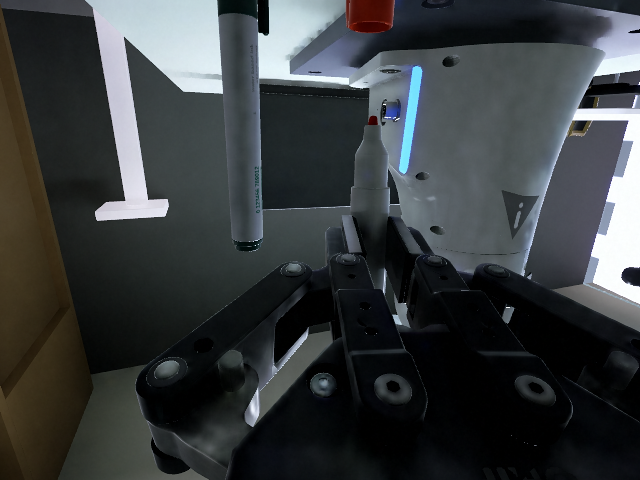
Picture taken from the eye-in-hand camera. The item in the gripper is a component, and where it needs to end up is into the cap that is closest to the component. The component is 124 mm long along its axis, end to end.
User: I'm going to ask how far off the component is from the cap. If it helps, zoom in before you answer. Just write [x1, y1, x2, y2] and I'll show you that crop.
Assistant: [270, 0, 490, 220]
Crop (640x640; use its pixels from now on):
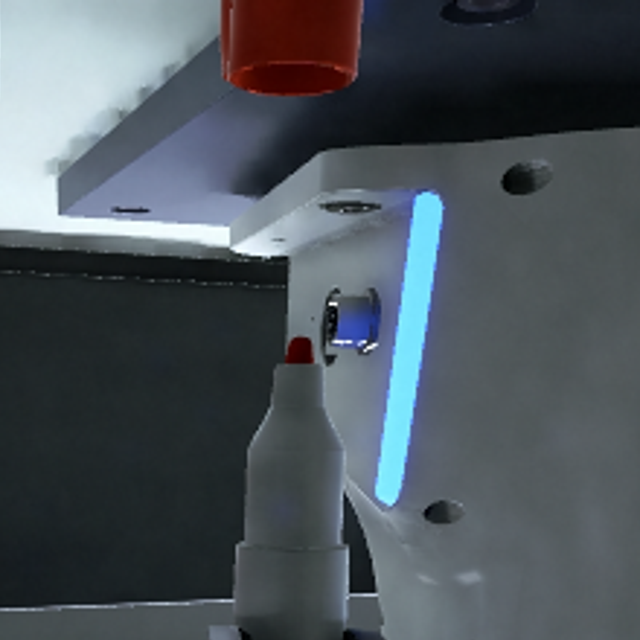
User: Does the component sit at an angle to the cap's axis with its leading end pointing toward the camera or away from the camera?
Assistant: away
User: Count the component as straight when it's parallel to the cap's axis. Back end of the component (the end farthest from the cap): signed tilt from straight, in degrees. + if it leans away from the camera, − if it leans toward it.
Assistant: -4°
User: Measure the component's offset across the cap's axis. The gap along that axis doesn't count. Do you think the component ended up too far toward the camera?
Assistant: No
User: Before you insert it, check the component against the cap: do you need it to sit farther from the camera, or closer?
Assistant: Closer
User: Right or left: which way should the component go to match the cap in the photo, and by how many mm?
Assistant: Left, 3.2 mm
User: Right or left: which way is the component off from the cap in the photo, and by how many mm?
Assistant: Right, 3.2 mm
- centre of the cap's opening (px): [291, 78]
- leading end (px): [300, 336]
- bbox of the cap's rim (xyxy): [235, 62, 347, 93]
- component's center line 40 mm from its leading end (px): [289, 609]
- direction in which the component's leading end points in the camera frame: [0.01, -0.97, -0.24]
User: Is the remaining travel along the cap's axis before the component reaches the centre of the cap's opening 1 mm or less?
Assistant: no
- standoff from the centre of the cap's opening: 31.6 mm
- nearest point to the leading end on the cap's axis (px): [278, 335]
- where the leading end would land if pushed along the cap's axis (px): [315, 88]
